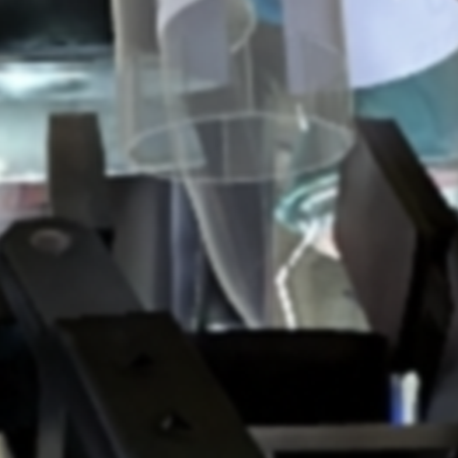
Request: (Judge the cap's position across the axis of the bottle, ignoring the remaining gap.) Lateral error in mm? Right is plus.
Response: -0.8 mm
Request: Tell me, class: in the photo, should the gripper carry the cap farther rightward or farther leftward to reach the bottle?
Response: It should carry it farther rightward.
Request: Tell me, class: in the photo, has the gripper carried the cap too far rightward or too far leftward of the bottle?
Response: It has carried it too far leftward.
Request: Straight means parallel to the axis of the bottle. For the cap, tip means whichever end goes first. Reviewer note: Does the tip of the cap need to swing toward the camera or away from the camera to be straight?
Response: The tip needs to swing 2° away from the camera.
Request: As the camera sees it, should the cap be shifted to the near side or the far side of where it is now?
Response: the far side
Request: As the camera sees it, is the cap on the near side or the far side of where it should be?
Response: the near side
